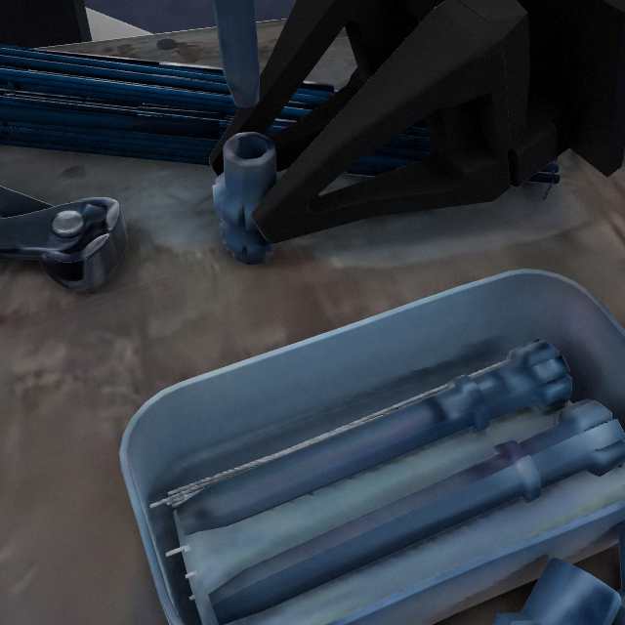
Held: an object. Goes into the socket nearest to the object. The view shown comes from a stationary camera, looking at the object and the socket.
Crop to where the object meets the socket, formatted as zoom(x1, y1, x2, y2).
zoom(130, 0, 330, 200)
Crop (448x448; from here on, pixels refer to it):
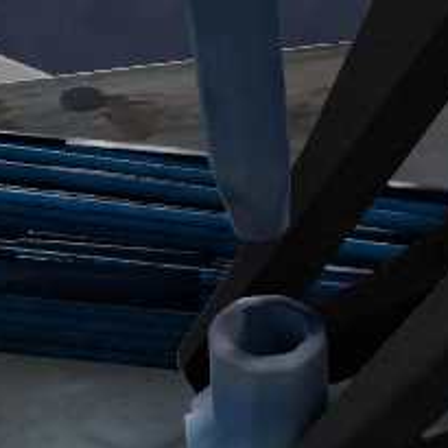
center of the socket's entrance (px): [267, 329]
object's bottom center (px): [260, 224]
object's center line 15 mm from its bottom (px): [248, 110]
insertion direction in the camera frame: [-0.05, 0.63, 0.78]
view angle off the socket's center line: 52°
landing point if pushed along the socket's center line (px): [263, 329]
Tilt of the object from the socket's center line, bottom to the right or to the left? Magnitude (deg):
4° right
